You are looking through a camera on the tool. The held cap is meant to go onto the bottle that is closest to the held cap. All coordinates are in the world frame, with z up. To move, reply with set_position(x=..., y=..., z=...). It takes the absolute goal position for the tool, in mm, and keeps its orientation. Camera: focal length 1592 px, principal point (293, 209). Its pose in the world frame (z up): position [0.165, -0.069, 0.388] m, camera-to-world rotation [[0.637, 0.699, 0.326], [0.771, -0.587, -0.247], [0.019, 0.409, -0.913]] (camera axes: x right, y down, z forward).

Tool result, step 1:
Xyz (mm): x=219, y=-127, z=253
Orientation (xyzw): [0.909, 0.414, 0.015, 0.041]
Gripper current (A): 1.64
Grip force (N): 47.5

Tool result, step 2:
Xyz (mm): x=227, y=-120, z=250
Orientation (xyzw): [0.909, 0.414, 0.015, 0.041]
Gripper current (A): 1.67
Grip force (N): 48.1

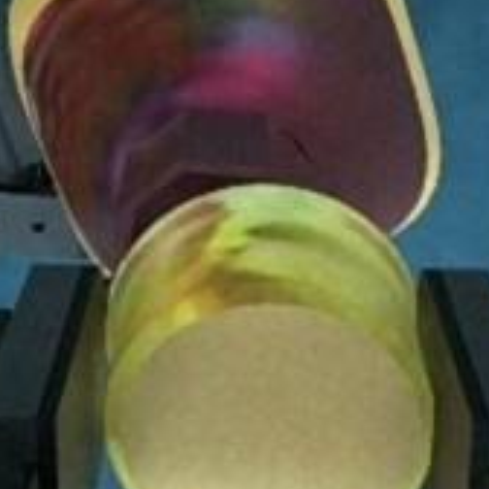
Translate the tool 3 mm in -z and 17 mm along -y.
set_position(x=227, y=-137, z=247)

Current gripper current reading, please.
1.67 A

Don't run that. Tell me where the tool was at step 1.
x=219, y=-127, z=253
